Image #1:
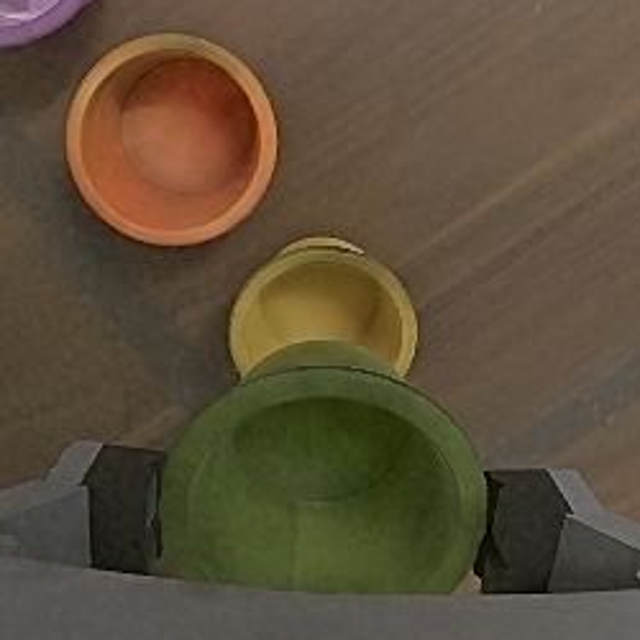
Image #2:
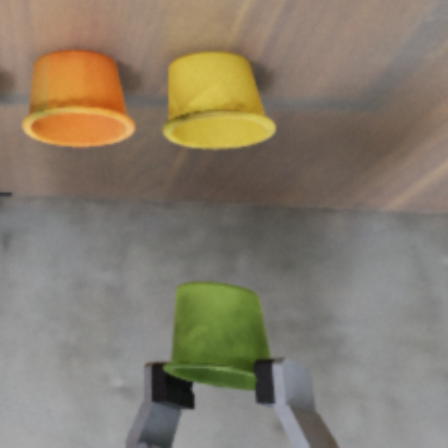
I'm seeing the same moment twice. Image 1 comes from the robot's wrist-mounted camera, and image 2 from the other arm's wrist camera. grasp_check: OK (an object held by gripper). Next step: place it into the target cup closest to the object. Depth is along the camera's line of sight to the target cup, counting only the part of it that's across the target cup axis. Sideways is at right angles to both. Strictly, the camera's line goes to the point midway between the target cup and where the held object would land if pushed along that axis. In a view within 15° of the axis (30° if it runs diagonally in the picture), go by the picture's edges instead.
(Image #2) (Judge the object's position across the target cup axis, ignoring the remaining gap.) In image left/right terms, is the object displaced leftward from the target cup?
Yes

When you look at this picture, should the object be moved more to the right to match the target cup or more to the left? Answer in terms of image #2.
right

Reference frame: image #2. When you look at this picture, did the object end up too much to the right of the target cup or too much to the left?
left

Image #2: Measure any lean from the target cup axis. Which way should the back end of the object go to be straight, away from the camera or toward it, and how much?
Away from the camera, 3 degrees.

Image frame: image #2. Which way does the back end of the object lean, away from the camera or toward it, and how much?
Toward the camera, 3 degrees.

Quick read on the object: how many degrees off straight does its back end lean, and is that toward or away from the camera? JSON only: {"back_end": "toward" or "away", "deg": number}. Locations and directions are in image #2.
{"back_end": "toward", "deg": 3}

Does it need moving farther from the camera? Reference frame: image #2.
Yes.

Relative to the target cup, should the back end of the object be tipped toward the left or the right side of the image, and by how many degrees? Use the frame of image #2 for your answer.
Toward the right side, 4 degrees

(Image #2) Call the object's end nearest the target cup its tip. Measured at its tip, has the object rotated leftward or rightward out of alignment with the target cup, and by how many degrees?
Rightward, 4°
